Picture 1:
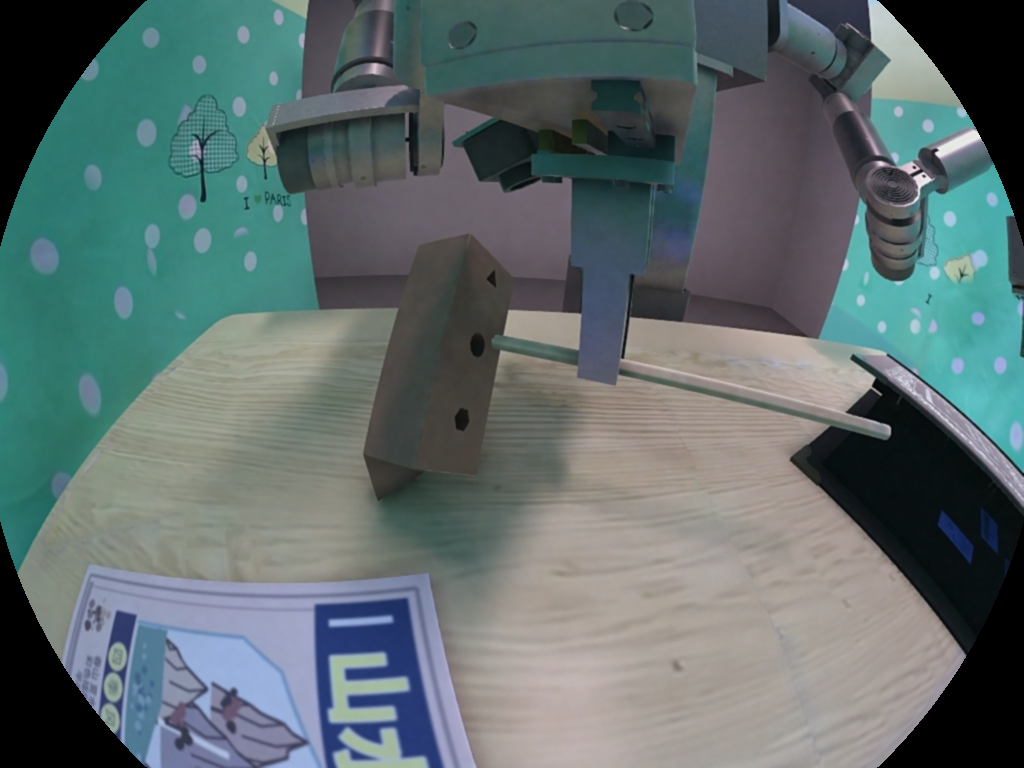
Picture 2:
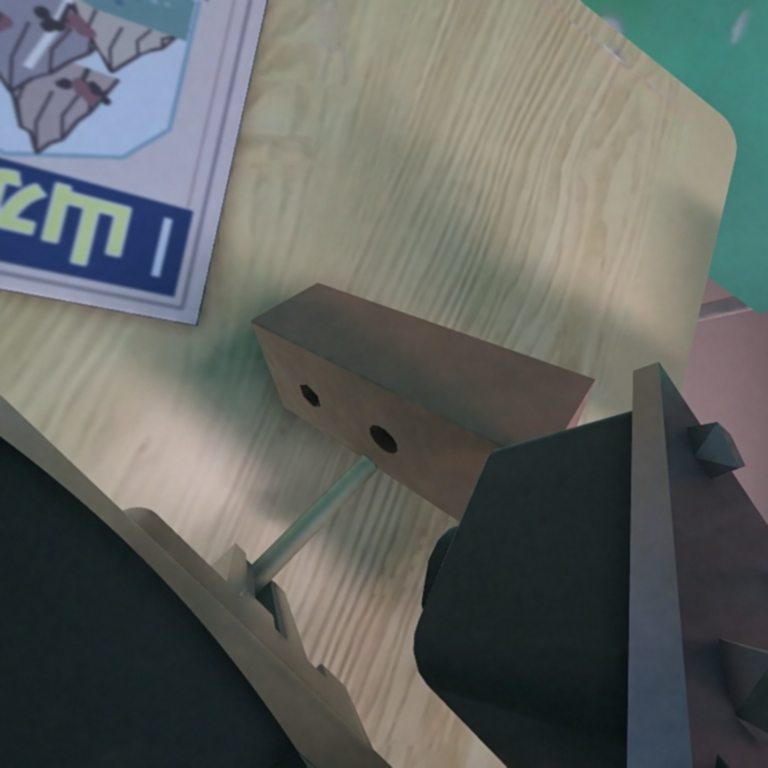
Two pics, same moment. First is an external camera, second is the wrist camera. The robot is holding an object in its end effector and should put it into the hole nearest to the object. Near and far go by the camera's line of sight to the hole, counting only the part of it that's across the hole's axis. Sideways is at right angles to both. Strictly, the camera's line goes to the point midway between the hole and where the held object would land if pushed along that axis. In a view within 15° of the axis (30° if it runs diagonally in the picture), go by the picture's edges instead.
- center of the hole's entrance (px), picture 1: (477, 345)
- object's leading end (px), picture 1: (493, 341)
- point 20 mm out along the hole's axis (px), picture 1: (517, 345)
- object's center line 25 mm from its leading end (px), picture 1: (548, 352)
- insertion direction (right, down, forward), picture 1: [-0.87, -0.06, 0.49]
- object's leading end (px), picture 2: (371, 460)
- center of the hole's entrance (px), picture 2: (383, 439)
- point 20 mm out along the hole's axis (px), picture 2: (336, 485)
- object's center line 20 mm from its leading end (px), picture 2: (319, 512)
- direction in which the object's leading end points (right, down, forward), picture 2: [0.69, -0.64, 0.33]
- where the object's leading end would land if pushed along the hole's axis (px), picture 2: (388, 443)
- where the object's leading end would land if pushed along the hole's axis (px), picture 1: (479, 341)
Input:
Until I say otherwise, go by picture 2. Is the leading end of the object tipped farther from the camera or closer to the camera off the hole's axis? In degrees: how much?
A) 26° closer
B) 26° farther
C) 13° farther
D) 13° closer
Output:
D
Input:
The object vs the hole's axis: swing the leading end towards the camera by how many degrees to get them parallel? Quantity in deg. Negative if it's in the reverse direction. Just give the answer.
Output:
-13
